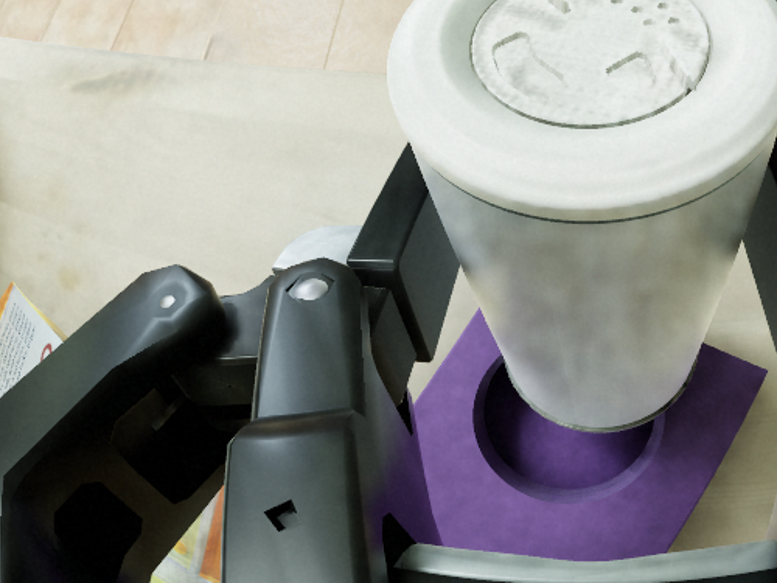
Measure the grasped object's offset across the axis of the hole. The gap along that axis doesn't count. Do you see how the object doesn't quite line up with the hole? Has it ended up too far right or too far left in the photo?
It's ended up too far right.
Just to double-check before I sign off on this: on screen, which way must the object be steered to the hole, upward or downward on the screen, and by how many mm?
Downward, 22 mm
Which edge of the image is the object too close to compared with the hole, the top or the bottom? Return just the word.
top
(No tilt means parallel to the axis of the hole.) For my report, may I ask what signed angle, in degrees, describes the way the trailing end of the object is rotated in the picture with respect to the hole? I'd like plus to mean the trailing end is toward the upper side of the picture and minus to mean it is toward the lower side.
+17.2°
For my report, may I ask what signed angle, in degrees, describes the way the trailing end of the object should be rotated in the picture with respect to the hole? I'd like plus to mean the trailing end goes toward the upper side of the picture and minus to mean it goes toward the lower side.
-17.2°
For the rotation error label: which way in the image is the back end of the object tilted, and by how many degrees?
Left, 2.6°
